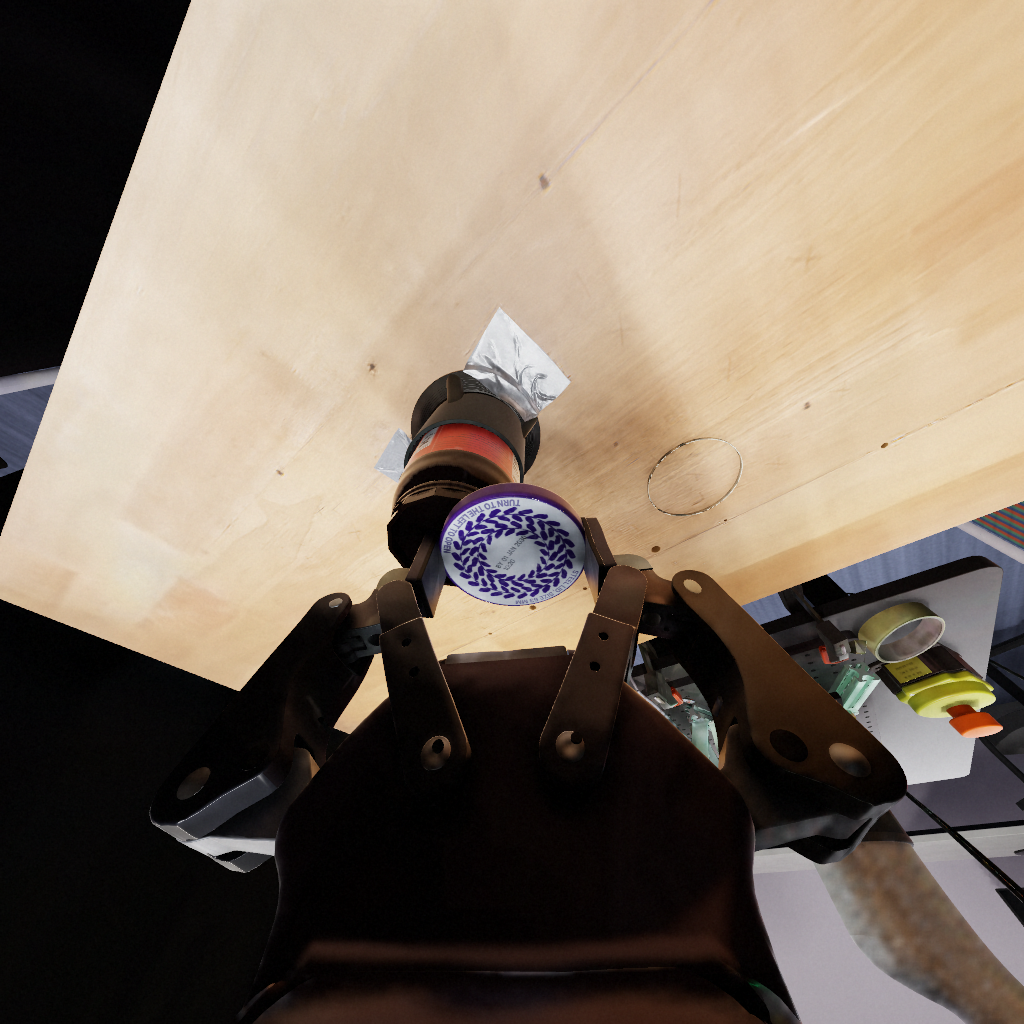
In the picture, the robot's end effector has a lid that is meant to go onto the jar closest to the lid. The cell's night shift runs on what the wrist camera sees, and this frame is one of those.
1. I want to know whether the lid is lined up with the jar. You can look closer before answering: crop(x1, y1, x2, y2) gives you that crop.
crop(240, 290, 730, 780)
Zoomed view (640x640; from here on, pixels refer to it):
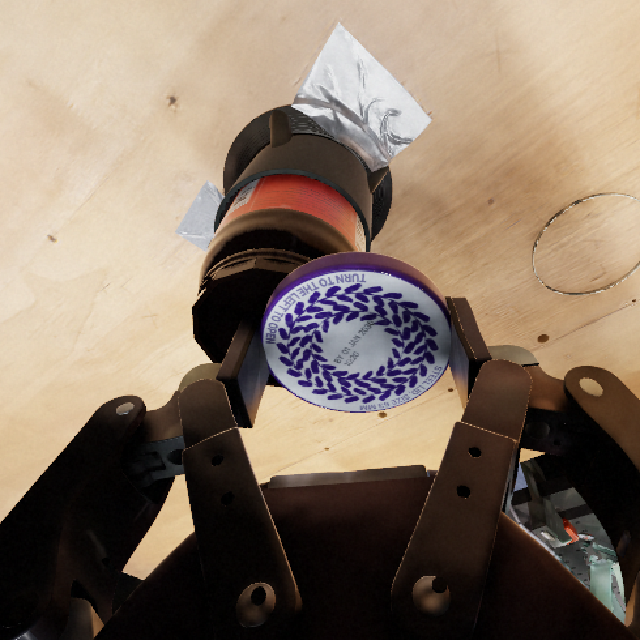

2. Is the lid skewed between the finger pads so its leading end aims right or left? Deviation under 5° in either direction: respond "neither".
neither

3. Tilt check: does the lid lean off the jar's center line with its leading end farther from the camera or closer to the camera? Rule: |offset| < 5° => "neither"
neither

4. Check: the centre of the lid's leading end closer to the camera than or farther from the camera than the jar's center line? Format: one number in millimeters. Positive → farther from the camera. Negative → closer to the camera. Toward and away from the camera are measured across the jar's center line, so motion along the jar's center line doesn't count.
-11.8

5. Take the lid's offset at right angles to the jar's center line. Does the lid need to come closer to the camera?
No.
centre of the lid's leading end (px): (357, 331)
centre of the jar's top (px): (271, 334)
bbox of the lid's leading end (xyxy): [265, 250, 449, 393]
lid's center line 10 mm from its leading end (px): (356, 350)
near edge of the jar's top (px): (275, 269)
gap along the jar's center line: 4.9 mm
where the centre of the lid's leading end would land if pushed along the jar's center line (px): (357, 322)
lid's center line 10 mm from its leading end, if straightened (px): (356, 350)
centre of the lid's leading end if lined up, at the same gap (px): (268, 343)
